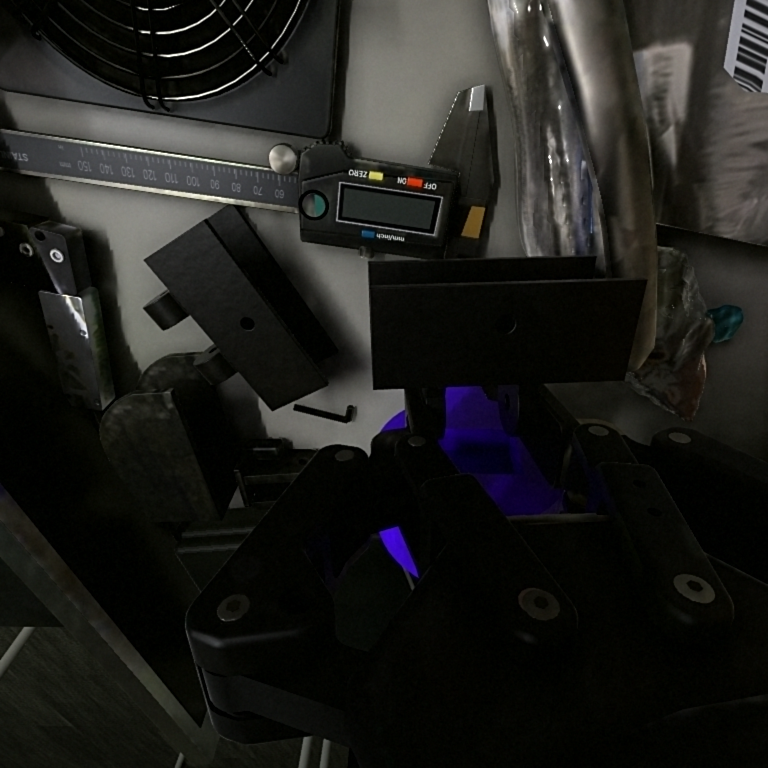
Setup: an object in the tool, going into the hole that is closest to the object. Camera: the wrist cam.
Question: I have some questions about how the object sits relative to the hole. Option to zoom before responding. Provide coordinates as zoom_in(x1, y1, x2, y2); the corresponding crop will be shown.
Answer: zoom_in(330, 250, 720, 640)
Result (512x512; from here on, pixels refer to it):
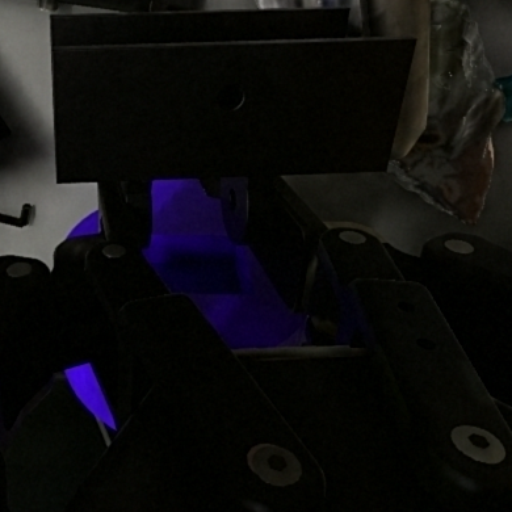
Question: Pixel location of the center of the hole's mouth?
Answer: [182, 262]
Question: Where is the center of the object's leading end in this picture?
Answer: [186, 240]
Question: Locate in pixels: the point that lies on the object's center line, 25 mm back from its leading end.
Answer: [192, 156]
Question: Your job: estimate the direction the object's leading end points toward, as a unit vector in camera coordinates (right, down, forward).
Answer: [0.02, 0.89, 0.45]
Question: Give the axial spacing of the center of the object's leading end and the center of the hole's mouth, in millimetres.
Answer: 15.2
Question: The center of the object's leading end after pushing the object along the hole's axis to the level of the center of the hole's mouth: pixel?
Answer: [182, 282]
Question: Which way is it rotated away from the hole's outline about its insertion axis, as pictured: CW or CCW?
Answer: CCW
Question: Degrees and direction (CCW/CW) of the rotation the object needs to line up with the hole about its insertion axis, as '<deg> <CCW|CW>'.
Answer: 6.1 CW
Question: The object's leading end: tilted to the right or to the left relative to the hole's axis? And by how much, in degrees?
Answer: 0.9° right
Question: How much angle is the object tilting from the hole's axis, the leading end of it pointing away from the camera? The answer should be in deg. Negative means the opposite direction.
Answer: -6.4
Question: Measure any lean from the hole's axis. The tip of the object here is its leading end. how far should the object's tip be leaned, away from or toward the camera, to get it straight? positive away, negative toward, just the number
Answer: +6.4°
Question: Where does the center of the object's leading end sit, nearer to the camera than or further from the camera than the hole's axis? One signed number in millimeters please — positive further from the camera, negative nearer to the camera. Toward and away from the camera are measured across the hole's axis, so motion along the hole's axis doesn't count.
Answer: -8.4
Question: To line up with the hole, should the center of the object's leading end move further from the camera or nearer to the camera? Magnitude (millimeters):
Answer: 8.4 mm further
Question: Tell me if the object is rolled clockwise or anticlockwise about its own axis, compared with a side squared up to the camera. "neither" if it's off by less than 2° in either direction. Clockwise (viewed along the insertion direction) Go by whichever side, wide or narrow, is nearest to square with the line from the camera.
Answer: anticlockwise
